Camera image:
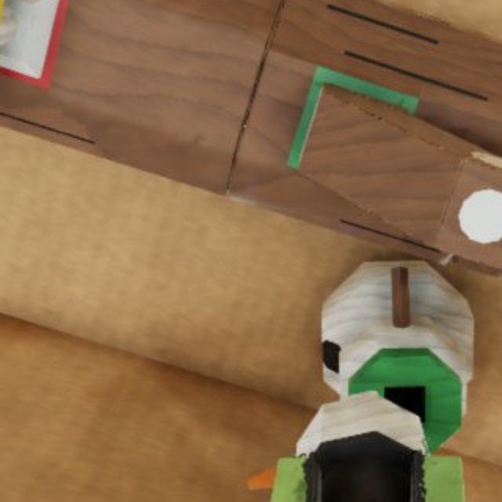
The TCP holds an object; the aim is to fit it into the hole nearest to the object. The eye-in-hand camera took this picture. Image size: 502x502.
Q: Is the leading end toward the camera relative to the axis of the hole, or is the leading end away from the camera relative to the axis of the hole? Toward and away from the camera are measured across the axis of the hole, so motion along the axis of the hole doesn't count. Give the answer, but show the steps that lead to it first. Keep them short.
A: Leading end at x=363, y=403, hole at x=405, y=407
Gap along the axis ≈ 8.5 mm
Pushed straight in, it lands at x=362, y=385
Its miss has a component of 26.0 px toward the camera
Scale that way ≈ 4.09 px/mm
Offset = 26.0 / 4.09 = 6.4 mm
Answer: toward
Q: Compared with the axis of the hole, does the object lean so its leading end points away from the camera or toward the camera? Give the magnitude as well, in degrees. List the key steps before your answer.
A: If it were straight, the object would be seen about 28° from end-on
It's seen about 32° from end-on
Its rear end leans 32 - 28 = 4° away from the camera, so its leading end points toward the camera
Answer: toward, 4°
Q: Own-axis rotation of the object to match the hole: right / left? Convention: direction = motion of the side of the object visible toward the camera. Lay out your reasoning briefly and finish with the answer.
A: Across its leading end, its midline runs from x=347, y=406 to x=378, y=400
Matched to the hole, that would run from x=347, y=403 to x=379, y=403
So it's rolled about 13° left
Answer: right
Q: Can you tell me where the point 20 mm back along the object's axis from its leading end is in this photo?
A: x=364, y=460
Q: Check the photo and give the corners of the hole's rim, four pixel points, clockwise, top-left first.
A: x=381, y=387, x=428, y=386, x=428, y=428, x=382, y=428
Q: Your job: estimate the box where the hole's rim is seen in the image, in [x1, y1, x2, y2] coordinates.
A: [381, 386, 428, 428]
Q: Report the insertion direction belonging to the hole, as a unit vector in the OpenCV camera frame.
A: [0.01, -0.31, 0.95]
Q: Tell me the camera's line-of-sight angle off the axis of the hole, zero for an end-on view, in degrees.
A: 28°
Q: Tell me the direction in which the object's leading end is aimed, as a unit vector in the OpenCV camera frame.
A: [0.01, -0.38, 0.93]
